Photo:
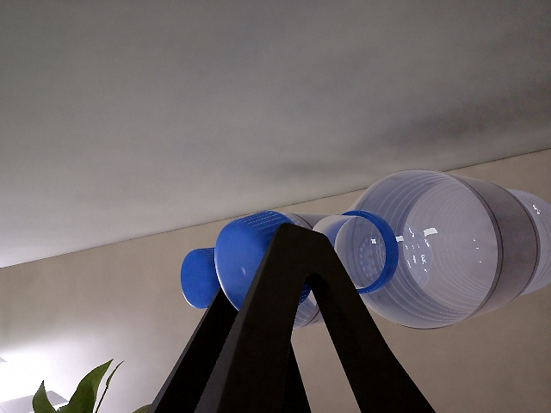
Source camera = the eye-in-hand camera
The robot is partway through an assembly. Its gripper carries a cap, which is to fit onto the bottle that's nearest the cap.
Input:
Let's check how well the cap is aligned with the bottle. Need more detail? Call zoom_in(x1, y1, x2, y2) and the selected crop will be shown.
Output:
zoom_in(200, 150, 390, 340)
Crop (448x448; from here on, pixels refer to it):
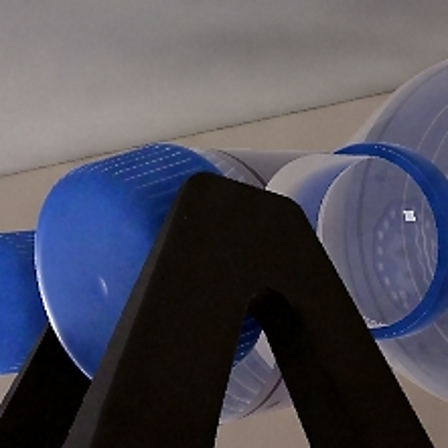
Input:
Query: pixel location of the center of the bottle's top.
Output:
(318, 243)
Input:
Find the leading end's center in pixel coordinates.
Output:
(182, 257)
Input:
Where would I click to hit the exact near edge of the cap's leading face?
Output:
(265, 253)
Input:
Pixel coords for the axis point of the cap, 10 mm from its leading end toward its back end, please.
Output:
(120, 280)
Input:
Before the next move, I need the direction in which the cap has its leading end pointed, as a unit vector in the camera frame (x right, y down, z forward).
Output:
[0.74, -0.18, 0.65]
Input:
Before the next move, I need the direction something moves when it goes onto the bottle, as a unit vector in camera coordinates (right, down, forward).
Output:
[0.73, 0.04, 0.68]
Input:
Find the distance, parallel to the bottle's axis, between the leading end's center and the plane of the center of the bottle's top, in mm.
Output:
25.1 mm
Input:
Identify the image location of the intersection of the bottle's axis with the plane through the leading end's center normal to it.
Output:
(191, 252)
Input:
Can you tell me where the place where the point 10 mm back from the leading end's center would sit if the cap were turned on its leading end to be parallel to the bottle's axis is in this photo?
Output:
(120, 262)
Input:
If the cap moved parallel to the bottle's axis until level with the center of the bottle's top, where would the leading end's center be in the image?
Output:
(309, 248)
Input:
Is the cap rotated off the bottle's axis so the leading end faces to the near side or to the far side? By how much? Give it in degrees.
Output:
near side, 3.6°
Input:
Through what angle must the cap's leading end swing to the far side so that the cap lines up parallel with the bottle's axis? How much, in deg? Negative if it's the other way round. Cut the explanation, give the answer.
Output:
+3.6
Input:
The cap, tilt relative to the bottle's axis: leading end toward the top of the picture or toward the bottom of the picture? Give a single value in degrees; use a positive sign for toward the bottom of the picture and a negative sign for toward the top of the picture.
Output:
-12.3
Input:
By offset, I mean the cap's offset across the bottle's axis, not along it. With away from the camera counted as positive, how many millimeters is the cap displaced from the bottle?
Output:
1.7 mm
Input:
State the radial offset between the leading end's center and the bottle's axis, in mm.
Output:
1.8 mm
